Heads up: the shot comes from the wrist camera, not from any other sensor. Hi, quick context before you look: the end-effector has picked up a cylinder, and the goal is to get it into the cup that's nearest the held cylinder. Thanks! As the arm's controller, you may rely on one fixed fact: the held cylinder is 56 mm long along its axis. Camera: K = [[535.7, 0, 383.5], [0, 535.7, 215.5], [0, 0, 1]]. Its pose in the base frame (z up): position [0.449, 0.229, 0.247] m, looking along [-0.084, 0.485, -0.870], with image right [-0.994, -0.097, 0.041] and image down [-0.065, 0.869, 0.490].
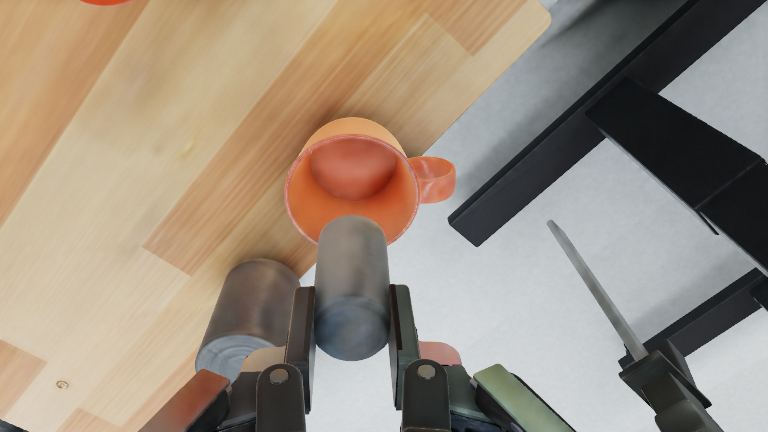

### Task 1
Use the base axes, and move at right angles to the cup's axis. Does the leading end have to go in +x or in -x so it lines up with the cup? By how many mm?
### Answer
1.0 mm +x
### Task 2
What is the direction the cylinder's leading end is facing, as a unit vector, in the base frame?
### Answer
[0.01, -0.02, -1.00]
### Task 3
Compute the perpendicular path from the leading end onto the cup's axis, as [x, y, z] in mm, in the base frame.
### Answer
[1.0, -12.3, 0.0]
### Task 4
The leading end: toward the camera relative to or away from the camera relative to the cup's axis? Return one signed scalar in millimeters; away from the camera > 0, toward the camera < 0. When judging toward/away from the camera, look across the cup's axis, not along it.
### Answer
12.4
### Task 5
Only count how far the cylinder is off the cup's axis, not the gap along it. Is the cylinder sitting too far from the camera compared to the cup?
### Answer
Yes
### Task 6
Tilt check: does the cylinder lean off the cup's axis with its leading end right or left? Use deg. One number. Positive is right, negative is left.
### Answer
-0.4
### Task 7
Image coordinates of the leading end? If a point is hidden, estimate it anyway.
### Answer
[352, 243]
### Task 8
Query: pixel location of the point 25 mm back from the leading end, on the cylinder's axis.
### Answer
[352, 279]
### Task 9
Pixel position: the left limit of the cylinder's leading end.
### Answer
[318, 242]
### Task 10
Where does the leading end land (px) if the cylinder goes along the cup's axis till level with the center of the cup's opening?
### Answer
[352, 223]
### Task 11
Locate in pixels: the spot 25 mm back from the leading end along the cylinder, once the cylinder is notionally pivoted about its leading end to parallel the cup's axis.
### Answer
[351, 278]
